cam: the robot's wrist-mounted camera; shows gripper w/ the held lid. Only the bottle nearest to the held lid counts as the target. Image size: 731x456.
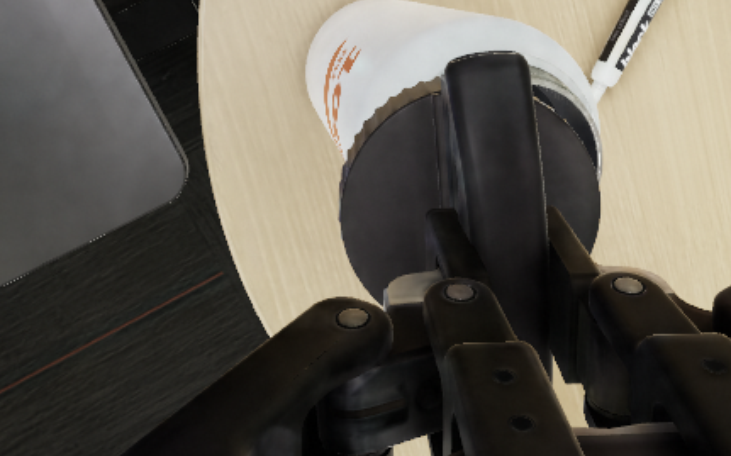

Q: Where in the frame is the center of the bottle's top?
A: [517, 169]
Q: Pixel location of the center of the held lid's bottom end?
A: [458, 190]
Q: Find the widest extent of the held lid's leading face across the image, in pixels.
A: 239 px
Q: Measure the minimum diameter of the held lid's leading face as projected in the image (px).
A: 225 px
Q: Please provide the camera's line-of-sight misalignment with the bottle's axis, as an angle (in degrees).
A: 26 degrees
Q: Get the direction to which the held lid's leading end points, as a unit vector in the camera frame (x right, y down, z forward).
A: [-0.04, -0.18, 0.98]
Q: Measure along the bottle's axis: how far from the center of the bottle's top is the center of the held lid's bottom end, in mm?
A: 15.9 mm
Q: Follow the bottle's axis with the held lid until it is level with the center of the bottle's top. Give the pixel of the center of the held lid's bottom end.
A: [442, 175]
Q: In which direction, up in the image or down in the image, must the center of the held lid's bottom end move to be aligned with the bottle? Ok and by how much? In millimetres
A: up, 0.7 mm
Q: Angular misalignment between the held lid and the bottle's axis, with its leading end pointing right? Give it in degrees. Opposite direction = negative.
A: +8
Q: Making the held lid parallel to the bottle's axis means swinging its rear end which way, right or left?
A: right
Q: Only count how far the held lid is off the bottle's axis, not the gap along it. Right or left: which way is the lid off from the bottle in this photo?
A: It's off to the left.
